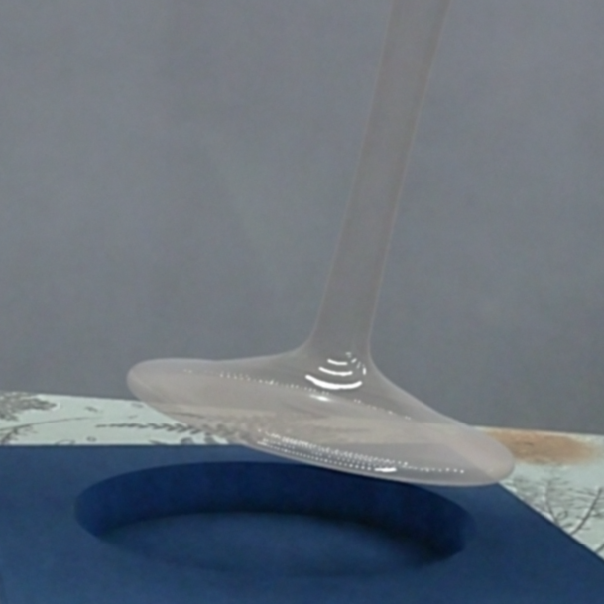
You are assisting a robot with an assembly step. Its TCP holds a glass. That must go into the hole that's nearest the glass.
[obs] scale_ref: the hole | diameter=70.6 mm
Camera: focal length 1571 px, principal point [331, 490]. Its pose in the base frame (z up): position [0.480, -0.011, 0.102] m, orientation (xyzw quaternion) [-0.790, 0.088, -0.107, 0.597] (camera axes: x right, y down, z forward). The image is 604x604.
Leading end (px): [320, 426]
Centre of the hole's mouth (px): [276, 512]
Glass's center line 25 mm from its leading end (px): [353, 287]
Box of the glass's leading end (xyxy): [124, 372, 512, 488]
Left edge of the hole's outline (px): [74, 500]
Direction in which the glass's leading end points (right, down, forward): [-0.23, 0.95, 0.22]
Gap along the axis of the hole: 14.6 mm
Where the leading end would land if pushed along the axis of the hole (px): [314, 506]

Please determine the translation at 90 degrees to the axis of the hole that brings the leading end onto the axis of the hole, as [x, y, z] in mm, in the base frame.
[-8.0, -3.6, 0.0]

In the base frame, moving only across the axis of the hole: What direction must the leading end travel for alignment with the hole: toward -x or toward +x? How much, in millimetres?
8.0 mm -x

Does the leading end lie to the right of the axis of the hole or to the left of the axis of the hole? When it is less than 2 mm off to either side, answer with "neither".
Right

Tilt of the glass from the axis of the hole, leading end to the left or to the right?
Left

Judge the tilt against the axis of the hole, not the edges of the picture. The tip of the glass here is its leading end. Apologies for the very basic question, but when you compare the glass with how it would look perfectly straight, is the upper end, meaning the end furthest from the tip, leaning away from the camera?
Yes

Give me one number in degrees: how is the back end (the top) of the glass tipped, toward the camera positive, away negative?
-2°

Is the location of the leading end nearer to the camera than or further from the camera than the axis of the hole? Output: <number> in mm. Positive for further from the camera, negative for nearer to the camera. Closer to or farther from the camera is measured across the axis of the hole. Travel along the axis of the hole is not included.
+5.6

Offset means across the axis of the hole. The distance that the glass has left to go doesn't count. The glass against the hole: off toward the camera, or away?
away
